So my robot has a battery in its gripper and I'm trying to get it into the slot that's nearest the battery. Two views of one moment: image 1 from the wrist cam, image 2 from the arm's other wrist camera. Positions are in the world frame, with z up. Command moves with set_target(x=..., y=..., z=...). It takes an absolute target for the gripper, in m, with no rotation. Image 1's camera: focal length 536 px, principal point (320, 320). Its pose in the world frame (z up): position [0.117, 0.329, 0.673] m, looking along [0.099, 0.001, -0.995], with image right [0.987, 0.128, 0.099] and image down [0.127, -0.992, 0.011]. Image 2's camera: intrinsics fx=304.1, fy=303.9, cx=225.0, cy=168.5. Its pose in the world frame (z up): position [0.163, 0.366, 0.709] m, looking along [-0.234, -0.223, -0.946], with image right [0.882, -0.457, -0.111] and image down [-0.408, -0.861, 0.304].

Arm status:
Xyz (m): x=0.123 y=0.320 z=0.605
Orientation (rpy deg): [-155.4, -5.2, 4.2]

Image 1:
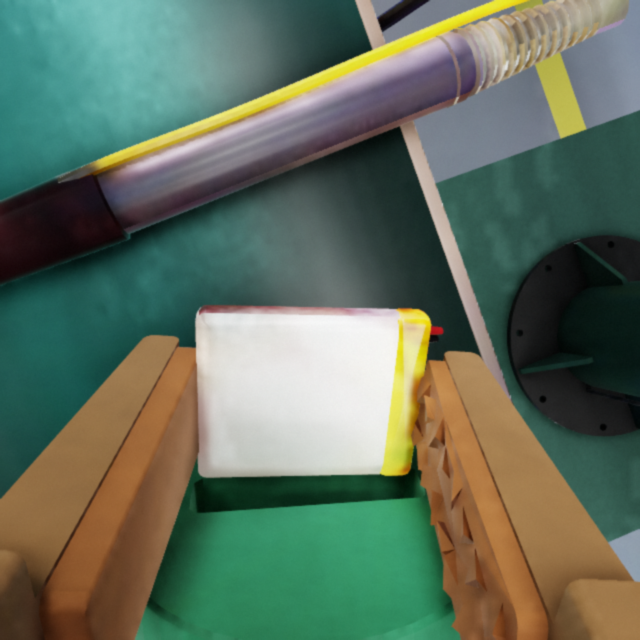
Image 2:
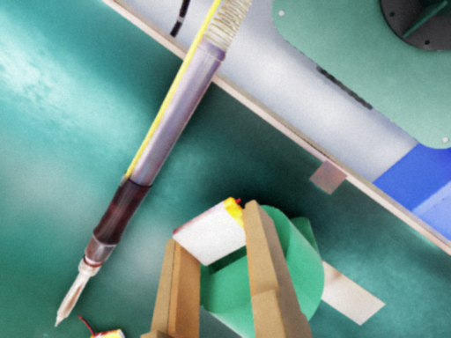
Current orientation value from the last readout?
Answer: [-155.4, -5.2, 4.2]
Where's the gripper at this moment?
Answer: x=0.123 y=0.320 z=0.605
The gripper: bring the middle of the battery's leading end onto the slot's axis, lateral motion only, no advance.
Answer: set_target(x=0.123, y=0.320, z=0.605)
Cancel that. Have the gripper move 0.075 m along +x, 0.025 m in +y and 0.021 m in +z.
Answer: set_target(x=0.198, y=0.345, z=0.626)
